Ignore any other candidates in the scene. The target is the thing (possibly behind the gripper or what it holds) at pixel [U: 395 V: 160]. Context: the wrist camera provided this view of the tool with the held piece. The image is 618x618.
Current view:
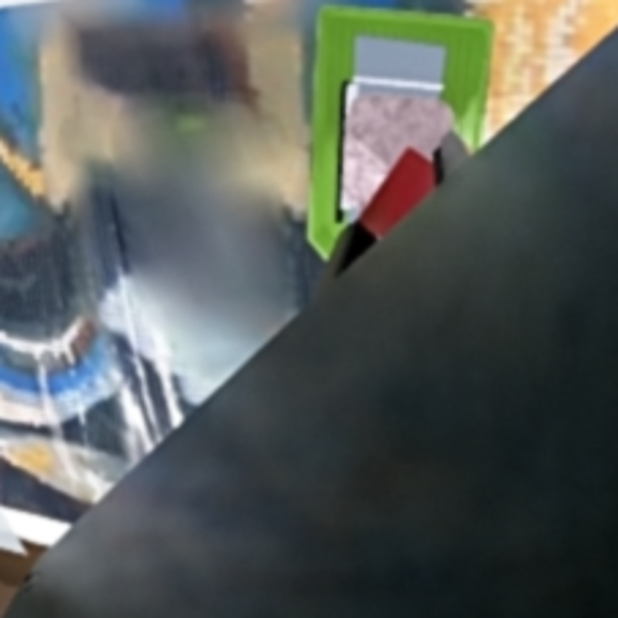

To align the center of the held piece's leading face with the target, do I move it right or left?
left
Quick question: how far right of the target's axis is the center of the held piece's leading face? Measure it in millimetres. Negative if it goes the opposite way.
9.8
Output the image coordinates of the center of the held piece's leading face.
(422, 210)
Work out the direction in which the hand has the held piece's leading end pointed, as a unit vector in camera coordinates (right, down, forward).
[-0.02, -0.34, 0.94]
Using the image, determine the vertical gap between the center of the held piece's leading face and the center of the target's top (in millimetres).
33.9
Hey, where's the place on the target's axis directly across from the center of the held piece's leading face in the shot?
(381, 206)
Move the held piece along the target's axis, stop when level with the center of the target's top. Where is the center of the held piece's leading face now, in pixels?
(430, 163)
